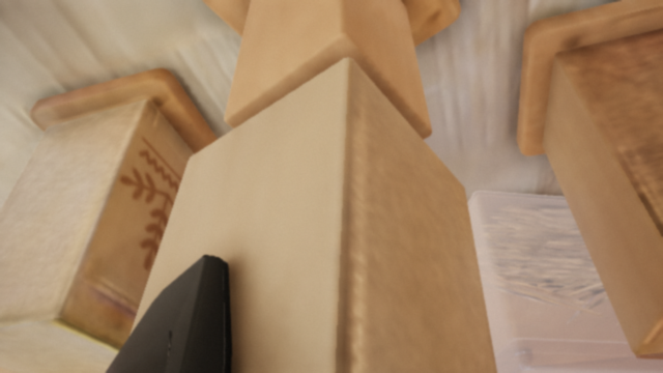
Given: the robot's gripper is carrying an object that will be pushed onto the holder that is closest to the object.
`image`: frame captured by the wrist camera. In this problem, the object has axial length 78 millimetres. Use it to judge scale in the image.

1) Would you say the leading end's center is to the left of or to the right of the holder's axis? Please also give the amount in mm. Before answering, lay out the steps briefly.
Leading end at (329, 173), holder at (329, 128)
Gap along the axis ≈ 4.5 mm
Pushed straight on, it lands at (329, 158)
Its miss has a component of 0.4 px to the left
Scale that way ≈ 4.72 px/mm
Offset = 0.4 / 4.72 = 0.1 mm
Answer: left, 0.1 mm

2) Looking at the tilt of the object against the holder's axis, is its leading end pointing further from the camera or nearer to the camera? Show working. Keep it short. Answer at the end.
If it were straight, the object would be seen about 48° from end-on
It's seen about 50° from end-on
Its back end leans 50 - 48 = 2° further from the camera, so its leading end points nearer to the camera
Answer: nearer

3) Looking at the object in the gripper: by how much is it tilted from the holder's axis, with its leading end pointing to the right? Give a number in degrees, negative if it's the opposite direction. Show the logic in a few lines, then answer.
Leading end at (329, 173)
30 mm back along its center line: (320, 307)
If it were straight, that would be at (330, 306)
The difference has a component of 9.2 px to the left
At about 5.87 px/mm, that's 9.2 / 5.87 = 1.6 mm
Its back end leans asin(1.6 / 30) = 3° that way, so its leading end points to the right
Answer: 3

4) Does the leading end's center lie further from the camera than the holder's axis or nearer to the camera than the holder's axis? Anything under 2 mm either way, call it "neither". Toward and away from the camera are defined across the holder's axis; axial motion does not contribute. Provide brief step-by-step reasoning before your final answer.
Leading end at (329, 173), holder at (329, 128)
Gap along the axis ≈ 4.5 mm
Pushed straight on, it lands at (329, 158)
Its miss has a component of 29.5 px further from the camera
Scale that way ≈ 3.37 px/mm
Offset = 29.5 / 3.37 = 8.8 mm
Answer: further

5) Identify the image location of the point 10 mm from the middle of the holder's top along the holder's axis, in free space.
(330, 164)

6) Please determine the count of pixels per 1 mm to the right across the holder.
4.9

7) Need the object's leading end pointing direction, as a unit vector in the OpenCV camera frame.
[0.05, -0.78, 0.62]

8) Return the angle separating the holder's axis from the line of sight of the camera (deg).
43°

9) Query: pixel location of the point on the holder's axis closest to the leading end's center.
(329, 144)
